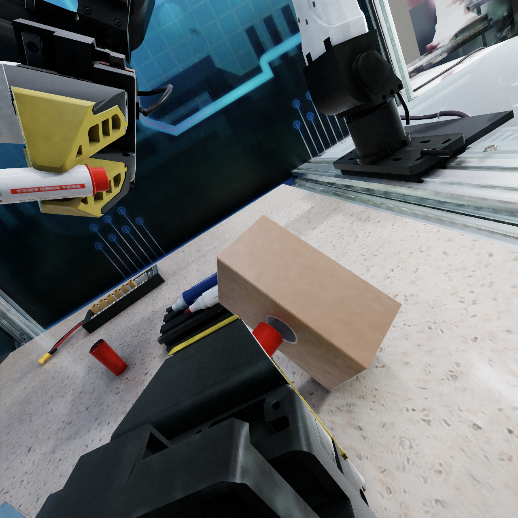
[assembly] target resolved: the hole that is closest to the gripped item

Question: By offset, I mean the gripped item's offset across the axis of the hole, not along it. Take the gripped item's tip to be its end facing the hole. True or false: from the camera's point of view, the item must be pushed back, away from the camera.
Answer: False
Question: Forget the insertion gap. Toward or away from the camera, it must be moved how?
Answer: Toward the camera
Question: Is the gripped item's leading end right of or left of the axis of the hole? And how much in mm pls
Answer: left, 3.3 mm
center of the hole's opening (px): x=281, y=329
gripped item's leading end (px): x=270, y=332
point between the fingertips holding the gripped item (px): x=251, y=345
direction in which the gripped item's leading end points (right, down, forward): [0.60, -0.62, 0.50]
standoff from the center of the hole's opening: 3.8 mm
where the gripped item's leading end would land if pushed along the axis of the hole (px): x=275, y=327
